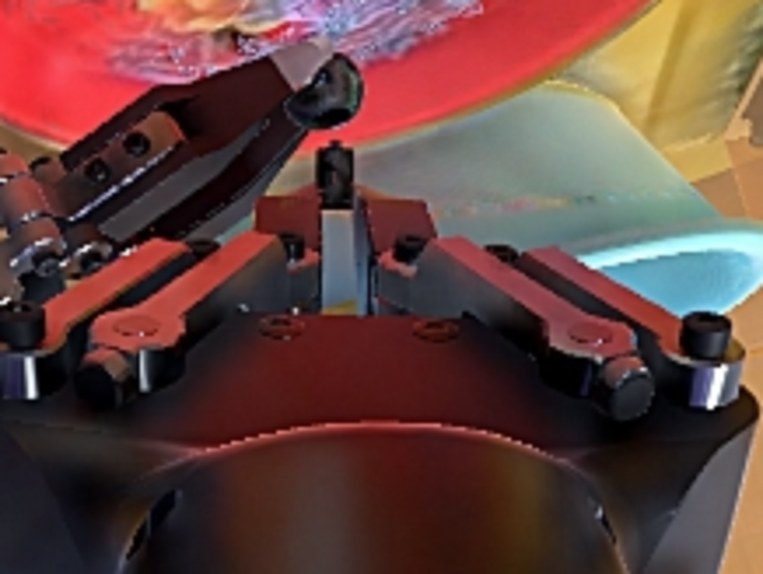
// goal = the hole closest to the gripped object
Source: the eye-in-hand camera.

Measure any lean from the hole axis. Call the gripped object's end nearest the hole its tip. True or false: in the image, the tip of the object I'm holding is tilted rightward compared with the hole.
True
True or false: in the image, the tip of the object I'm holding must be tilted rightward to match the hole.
False
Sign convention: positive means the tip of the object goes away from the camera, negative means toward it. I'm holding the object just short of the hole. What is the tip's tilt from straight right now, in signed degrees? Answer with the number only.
-14
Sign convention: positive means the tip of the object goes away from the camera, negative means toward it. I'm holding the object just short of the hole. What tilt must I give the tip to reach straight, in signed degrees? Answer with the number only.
14
